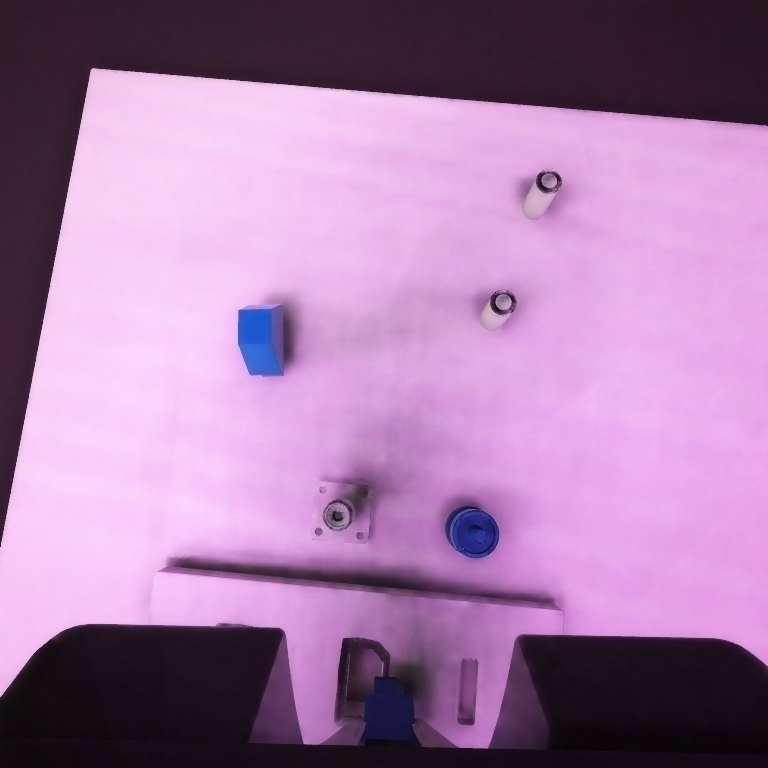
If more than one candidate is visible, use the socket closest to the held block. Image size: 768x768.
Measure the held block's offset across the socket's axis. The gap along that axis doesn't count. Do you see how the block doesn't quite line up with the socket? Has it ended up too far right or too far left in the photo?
It's ended up too far right.

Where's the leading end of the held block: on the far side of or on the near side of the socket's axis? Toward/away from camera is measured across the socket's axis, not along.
Far side

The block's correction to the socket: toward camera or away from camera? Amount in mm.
Toward camera, 4 mm.

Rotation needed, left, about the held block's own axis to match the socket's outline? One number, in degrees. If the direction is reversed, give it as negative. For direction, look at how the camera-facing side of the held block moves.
-4

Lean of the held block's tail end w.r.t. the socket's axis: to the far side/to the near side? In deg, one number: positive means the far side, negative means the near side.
+15

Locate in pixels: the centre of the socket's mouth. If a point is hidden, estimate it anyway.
(364, 683)

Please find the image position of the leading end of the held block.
(388, 705)

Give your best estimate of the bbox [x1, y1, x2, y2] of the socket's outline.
[343, 647, 383, 718]

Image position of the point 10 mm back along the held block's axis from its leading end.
(388, 731)

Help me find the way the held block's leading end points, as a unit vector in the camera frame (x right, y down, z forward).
[0.01, -0.10, 0.99]

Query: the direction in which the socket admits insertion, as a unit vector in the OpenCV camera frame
[0.00, 0.16, 0.99]

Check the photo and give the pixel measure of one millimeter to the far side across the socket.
3.9

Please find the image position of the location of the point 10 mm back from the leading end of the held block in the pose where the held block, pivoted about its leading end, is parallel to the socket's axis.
(388, 721)

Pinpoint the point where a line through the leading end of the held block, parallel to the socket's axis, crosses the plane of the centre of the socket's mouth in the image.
(388, 700)
